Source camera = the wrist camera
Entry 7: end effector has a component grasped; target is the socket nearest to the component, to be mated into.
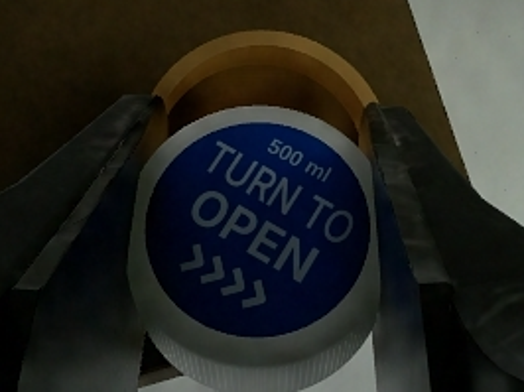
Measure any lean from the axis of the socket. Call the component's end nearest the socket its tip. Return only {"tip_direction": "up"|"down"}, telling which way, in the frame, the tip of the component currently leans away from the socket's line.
{"tip_direction": "down"}
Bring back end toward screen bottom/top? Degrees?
Toward screen bottom, 9°
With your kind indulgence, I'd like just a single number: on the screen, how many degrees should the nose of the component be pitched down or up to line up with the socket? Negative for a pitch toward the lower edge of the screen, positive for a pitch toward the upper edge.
+9°
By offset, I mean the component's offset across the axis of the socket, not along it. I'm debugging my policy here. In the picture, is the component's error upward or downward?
Downward
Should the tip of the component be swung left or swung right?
It should be swung left.
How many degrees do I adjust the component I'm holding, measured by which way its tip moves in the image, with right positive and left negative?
-5°
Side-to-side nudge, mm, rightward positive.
2.2 mm
